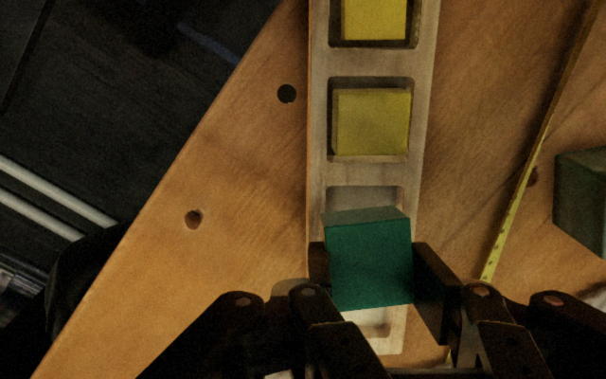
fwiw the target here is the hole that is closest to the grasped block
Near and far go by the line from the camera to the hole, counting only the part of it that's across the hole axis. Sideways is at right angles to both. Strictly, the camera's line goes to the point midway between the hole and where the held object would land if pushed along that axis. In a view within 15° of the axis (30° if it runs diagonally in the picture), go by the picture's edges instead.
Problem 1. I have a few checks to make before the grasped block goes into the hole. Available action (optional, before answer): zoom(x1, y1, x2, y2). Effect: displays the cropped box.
zoom(220, 120, 400, 300)
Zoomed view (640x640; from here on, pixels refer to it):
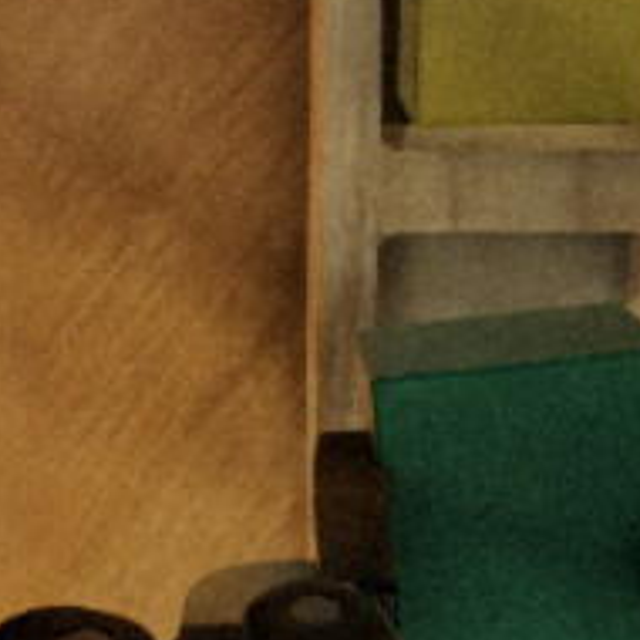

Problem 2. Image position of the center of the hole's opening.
(509, 366)

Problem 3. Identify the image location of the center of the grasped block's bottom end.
(498, 450)

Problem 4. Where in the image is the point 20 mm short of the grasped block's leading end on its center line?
(531, 508)

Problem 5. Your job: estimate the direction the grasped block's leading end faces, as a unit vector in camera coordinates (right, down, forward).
[-0.04, -0.17, 0.98]

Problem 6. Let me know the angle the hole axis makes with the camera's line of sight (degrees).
27°

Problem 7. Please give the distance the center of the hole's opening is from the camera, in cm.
20.9 cm

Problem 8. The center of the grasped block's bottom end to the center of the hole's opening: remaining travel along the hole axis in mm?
28.3 mm

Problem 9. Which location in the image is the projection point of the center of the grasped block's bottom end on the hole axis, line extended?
(550, 466)

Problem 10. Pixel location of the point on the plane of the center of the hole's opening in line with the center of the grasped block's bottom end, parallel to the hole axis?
(464, 352)

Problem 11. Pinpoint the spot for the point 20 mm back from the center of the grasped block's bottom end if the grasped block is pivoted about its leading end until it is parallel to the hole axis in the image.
(529, 540)

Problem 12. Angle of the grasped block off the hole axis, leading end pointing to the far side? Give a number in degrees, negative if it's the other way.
10

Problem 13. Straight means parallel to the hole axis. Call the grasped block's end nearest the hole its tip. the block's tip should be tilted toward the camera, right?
yes

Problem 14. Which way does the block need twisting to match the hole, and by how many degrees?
Clockwise, 6°

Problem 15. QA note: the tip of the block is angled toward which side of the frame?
Left

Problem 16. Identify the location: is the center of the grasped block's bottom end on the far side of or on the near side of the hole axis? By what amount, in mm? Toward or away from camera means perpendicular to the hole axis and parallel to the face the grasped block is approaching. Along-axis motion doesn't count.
Near side, 4.4 mm

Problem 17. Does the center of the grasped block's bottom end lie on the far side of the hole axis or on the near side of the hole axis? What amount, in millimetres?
Near side, 4.4 mm

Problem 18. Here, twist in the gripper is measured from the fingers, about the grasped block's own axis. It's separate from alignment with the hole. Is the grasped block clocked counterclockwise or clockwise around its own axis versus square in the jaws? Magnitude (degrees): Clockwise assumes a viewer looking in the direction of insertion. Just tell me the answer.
Counterclockwise, 7°
